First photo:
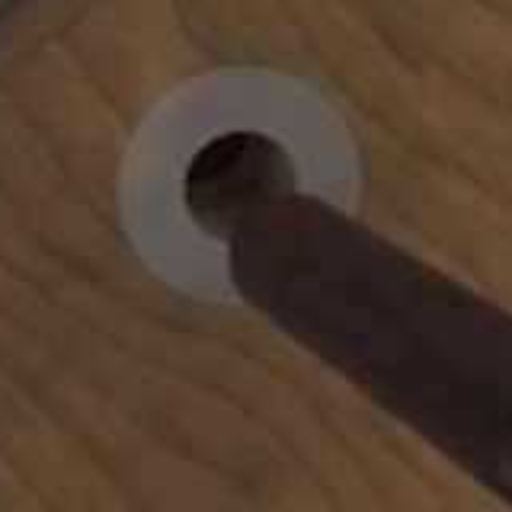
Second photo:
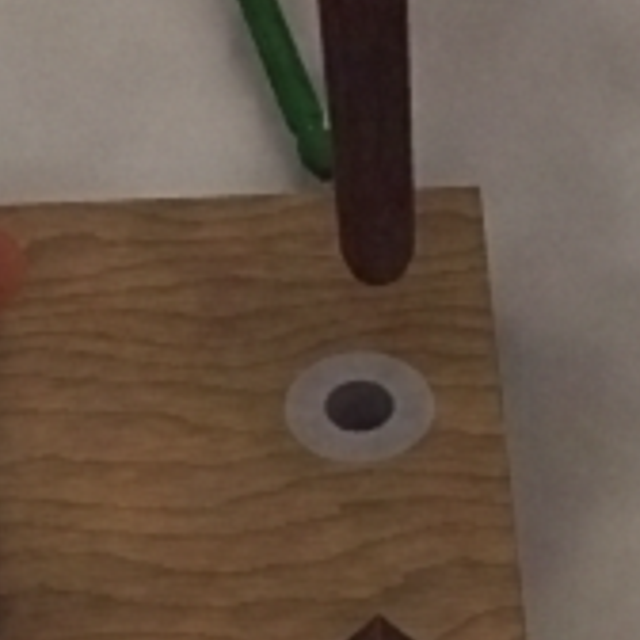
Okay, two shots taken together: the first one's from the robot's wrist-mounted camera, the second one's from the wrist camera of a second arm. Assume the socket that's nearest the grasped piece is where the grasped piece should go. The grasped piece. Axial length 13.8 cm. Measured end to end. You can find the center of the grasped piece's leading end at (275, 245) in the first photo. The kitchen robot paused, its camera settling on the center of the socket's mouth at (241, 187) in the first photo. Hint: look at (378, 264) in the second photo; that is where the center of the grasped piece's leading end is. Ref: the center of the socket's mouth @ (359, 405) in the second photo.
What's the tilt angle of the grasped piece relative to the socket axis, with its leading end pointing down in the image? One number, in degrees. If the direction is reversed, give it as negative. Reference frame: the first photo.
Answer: 2

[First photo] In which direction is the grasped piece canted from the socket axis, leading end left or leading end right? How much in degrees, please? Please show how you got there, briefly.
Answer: Leading end at (275, 245)
30 mm back along its center line: (402, 332)
If it were straight, that would be at (363, 353)
The difference has a component of 40.2 px right
At about 12.9 px/mm, that's 40.2 / 12.9 = 3.1 mm
Its back end leans asin(3.1 / 30) = 6° that way, so its leading end points left
=> left, 6°
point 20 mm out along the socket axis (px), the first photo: (287, 242)
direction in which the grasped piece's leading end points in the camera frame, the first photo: [-0.43, -0.27, 0.86]
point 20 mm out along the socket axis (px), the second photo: (356, 310)
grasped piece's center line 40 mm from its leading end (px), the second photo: (364, 34)
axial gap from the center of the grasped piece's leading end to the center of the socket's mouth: 28.0 mm
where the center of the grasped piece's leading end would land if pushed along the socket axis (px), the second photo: (381, 401)
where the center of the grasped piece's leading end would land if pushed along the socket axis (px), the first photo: (211, 167)

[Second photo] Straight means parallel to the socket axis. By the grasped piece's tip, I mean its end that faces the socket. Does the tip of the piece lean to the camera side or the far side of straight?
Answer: It leans to the far side, by 6°.

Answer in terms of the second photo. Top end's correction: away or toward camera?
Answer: away
